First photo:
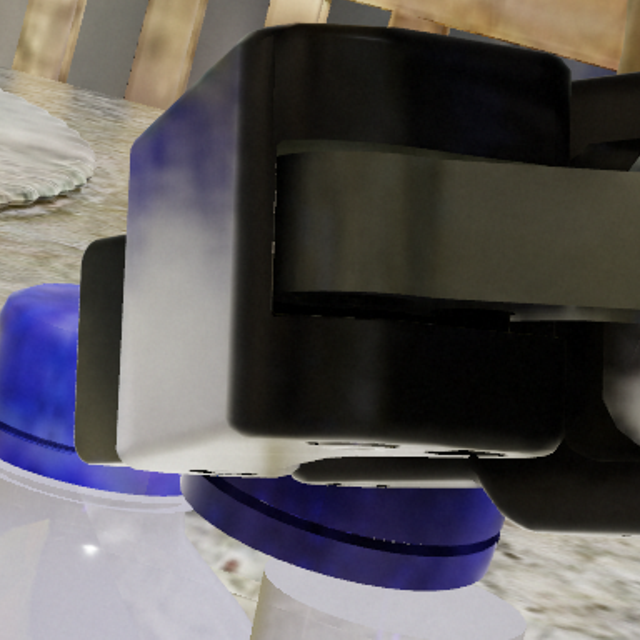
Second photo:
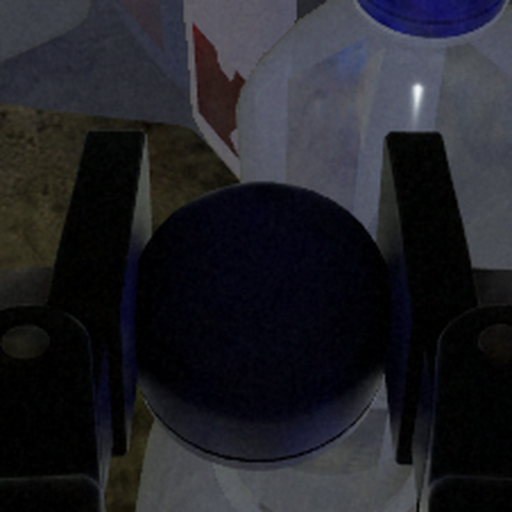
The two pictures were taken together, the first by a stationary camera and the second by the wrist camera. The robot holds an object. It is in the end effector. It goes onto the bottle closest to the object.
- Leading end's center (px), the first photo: [333, 522]
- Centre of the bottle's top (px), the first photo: [395, 594]
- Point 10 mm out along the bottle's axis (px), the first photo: [418, 496]
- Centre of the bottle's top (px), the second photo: [330, 384]
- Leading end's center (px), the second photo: [260, 356]
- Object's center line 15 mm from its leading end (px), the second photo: [260, 304]
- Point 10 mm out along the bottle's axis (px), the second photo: [334, 346]
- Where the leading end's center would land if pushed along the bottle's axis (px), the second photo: [260, 381]
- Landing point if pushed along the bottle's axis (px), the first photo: [318, 590]

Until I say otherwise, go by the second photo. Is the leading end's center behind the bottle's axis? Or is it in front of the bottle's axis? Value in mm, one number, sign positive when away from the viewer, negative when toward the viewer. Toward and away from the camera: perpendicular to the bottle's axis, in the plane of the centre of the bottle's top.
0.0

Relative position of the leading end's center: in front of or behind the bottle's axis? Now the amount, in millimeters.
0.0 mm

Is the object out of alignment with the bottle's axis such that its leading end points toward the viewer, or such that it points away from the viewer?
Away
